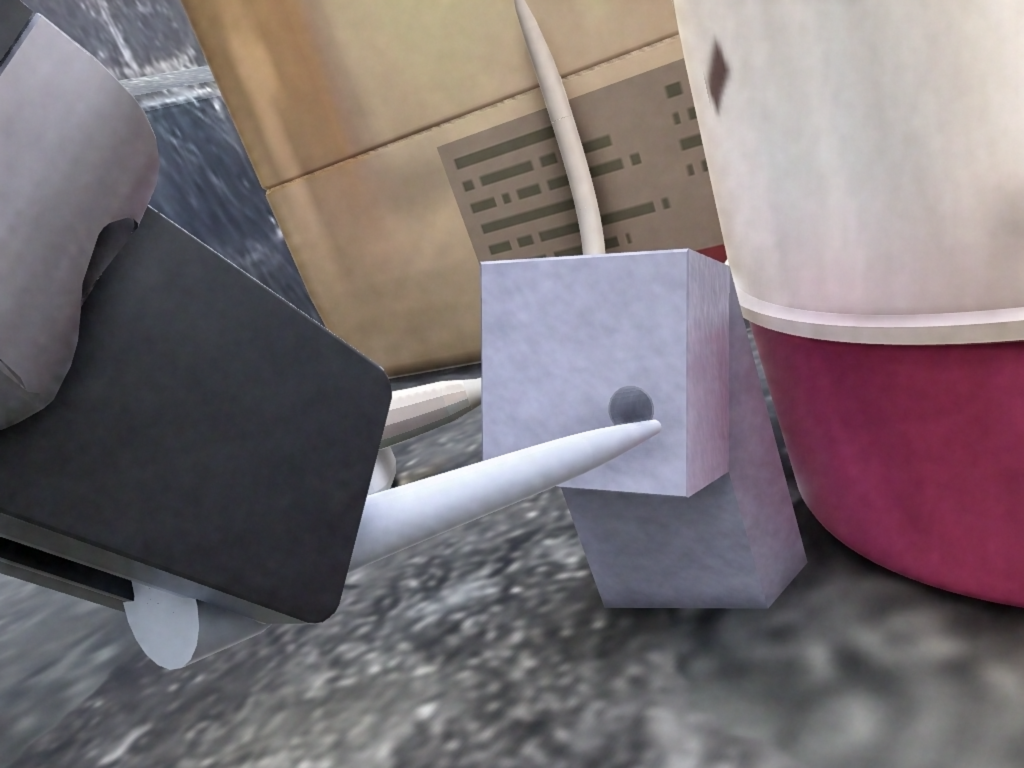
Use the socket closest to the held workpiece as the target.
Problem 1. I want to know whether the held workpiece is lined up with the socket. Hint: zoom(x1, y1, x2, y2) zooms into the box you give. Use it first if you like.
zoom(540, 260, 800, 520)
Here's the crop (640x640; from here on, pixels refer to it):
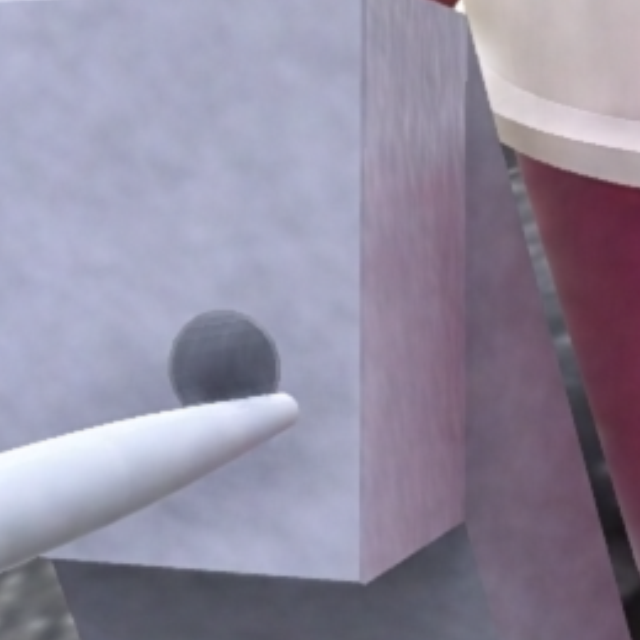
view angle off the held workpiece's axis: 26.2°
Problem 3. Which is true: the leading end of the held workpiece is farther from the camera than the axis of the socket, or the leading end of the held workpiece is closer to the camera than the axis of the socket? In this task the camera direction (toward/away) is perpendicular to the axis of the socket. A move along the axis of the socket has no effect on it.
closer
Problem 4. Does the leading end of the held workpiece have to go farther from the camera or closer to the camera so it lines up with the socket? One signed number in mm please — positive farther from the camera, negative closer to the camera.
+7
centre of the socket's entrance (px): [223, 367]
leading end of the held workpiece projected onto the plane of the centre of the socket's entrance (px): [323, 398]
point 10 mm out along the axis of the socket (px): [176, 377]
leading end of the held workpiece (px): [282, 410]
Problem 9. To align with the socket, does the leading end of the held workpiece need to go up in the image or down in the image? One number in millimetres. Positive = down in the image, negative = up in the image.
-4
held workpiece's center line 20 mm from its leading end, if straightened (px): [180, 441]
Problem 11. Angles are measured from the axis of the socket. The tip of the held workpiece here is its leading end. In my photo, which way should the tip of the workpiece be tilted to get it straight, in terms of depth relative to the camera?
Away from the camera
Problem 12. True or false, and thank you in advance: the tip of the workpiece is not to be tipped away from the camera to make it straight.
False
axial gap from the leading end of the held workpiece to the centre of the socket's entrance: 10 mm
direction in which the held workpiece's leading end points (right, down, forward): [0.57, -0.11, 0.82]
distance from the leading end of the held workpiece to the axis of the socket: 8 mm
